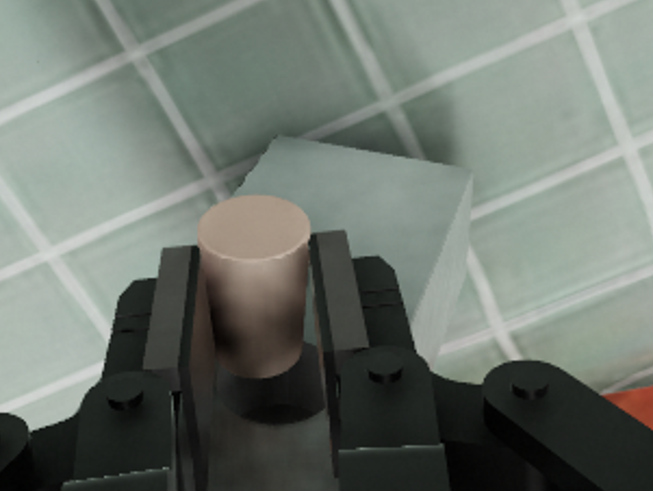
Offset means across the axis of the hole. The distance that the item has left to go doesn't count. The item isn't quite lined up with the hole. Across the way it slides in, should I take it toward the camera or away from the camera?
toward
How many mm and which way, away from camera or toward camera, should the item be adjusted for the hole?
7.0 mm toward the camera.
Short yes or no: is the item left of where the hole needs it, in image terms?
Yes
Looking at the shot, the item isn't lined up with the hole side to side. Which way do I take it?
Right
